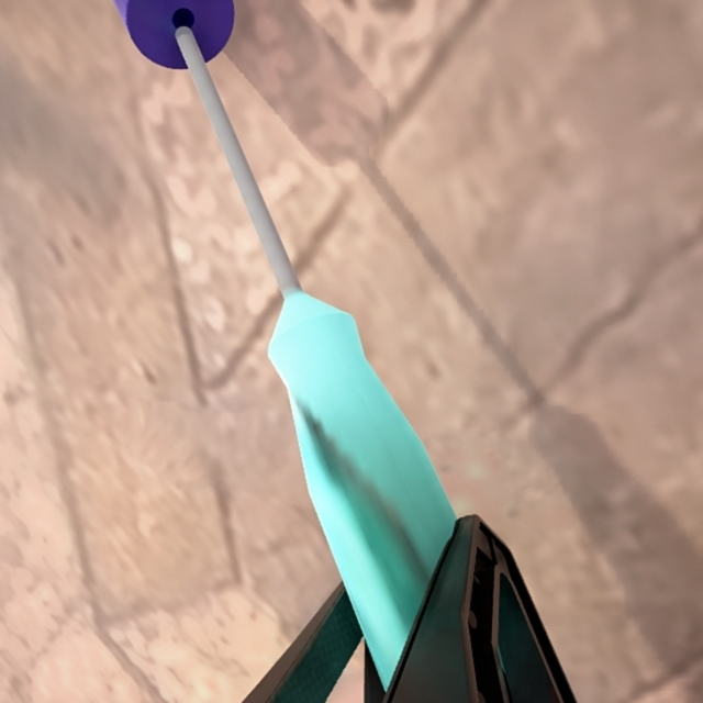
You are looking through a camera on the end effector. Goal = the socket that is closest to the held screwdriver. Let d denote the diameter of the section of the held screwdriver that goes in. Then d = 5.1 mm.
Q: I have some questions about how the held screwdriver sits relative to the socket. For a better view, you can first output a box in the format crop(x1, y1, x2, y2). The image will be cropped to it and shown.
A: crop(100, 0, 230, 130)
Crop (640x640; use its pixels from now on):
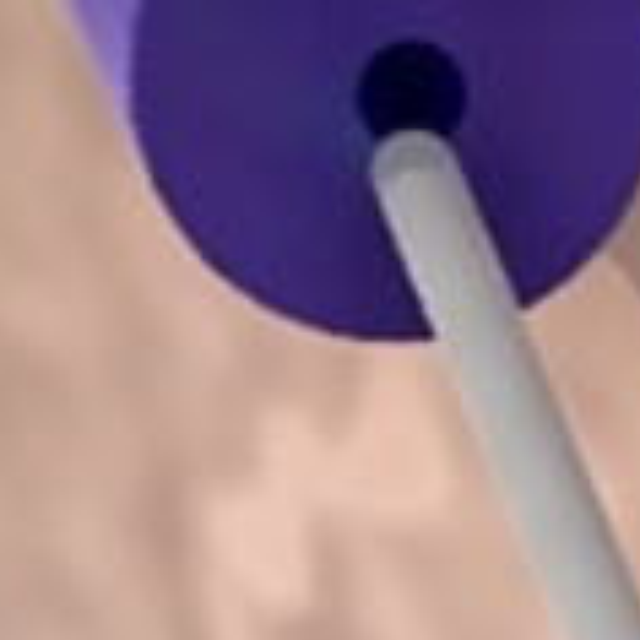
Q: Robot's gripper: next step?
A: Tilt the held screwdriver's tail end 5° to the right and 4° toward the viewer, pivoting on its leading end. Shift the held screwdriver 2.1 mm to the right and 1.8 mm toward the viewer. Then slide it straight in.
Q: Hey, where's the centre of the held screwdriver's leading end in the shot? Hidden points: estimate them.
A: (413, 169)
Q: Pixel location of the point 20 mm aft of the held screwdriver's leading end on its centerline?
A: (512, 403)
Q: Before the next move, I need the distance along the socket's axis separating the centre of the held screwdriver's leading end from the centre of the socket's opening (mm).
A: 3.2
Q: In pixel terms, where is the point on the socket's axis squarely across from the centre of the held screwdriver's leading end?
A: (429, 128)
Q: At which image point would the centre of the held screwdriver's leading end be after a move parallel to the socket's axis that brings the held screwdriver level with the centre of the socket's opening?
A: (396, 138)
